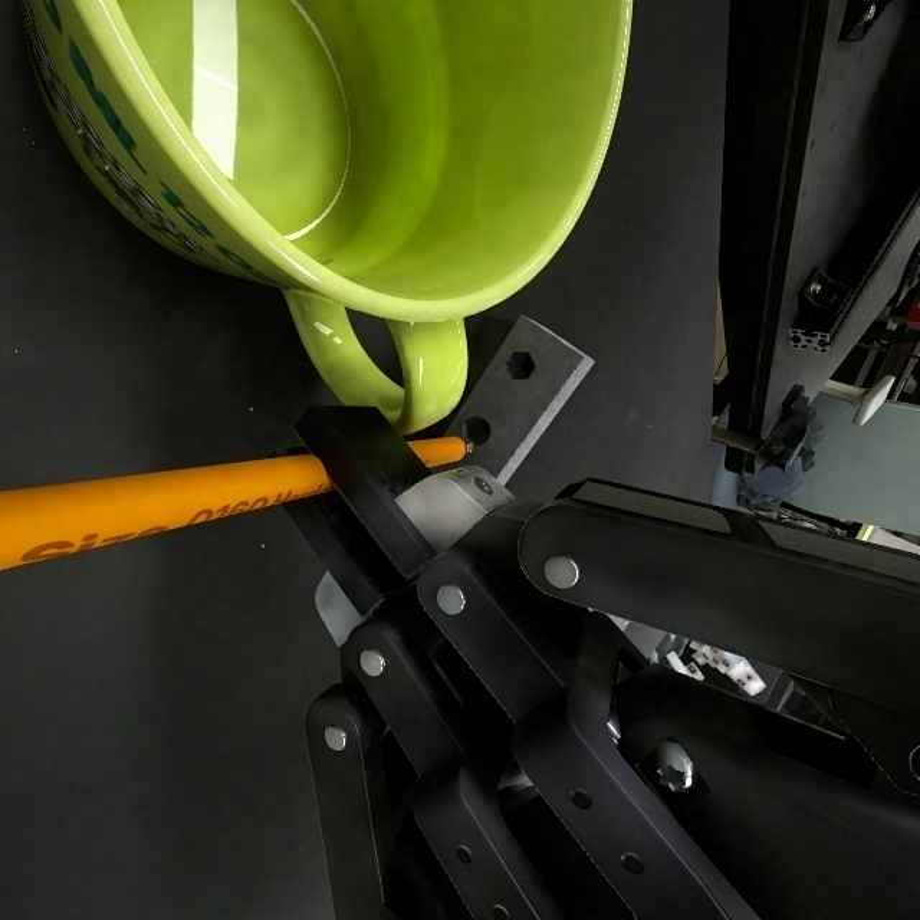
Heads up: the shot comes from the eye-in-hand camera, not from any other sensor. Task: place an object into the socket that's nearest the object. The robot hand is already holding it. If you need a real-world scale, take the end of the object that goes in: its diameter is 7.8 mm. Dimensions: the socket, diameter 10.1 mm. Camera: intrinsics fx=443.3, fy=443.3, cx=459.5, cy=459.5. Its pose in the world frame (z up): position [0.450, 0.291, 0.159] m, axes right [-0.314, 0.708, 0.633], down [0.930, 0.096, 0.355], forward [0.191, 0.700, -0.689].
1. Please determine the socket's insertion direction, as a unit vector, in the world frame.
[-0.10, 0.88, -0.47]
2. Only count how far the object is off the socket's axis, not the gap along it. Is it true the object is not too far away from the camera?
No
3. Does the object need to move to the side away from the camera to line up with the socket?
No
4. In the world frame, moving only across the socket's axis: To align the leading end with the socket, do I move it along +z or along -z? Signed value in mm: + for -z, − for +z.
-0.6
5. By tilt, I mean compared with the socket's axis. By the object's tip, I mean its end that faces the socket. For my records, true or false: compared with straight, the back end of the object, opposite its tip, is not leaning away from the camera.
False
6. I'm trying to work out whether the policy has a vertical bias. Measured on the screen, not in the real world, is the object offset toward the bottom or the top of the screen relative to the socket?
Bottom
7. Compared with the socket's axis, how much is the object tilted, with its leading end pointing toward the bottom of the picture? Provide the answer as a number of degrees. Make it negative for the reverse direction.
5.3
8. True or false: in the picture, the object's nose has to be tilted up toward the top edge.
True
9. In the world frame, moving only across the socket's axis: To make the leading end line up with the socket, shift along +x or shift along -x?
-x
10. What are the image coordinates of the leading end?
(468,445)
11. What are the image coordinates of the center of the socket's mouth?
(476,431)
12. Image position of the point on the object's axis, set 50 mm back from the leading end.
(382,462)
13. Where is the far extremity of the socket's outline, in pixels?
(463,436)
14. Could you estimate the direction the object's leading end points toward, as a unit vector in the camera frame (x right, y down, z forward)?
[0.43, -0.11, 0.90]
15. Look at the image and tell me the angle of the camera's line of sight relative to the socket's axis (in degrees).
20.0°
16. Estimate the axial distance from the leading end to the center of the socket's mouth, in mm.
2.5 mm
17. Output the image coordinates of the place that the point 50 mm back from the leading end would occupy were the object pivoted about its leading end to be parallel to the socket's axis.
(396,477)
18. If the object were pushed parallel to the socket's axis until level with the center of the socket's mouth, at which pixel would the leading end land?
(471,444)
